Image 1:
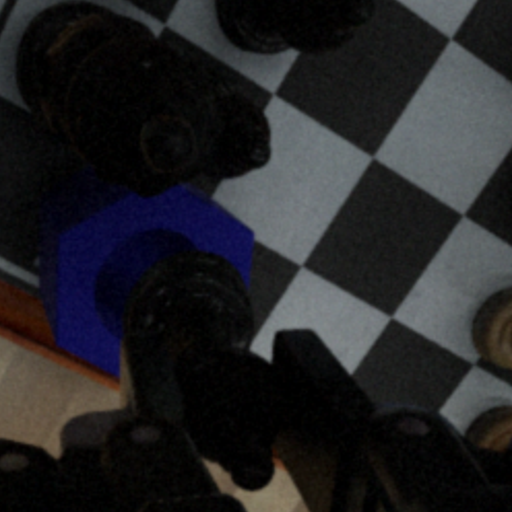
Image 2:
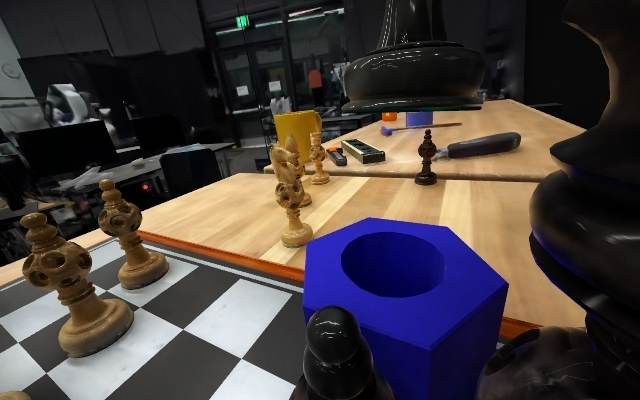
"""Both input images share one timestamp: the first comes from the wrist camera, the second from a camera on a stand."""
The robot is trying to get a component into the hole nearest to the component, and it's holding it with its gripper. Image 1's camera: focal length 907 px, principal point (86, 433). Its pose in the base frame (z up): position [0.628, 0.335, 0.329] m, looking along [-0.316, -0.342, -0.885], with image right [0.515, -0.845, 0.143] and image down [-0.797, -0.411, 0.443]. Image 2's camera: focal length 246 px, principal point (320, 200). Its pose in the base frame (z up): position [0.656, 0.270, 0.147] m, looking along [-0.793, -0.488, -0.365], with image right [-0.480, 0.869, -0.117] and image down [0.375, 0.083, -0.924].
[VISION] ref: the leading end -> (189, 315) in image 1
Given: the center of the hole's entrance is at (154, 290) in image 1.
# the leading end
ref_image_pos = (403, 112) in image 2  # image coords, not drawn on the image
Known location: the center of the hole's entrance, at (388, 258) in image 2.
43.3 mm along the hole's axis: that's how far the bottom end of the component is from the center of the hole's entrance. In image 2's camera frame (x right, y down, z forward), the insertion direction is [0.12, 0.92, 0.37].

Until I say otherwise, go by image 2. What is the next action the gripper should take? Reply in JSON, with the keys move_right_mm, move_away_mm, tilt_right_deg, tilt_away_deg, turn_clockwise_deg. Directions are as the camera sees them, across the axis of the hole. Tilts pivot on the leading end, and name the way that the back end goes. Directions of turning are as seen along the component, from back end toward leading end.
{"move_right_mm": -4.0, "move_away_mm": 6.8, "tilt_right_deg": -5, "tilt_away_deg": -4, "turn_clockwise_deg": 0}
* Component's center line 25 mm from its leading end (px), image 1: (207, 361)
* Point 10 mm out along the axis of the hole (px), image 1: (162, 301)
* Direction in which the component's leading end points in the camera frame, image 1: [-0.05, -0.48, 0.88]
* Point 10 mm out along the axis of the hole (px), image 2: (387, 230)
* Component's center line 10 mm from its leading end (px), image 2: (407, 60)
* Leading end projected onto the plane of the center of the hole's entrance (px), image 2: (402, 273)
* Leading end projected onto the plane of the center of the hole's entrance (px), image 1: (149, 262)
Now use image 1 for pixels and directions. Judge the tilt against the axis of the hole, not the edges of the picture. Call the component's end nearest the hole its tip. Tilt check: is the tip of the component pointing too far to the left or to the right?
right
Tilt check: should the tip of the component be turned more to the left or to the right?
left
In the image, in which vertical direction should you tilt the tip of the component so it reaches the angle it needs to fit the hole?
Down
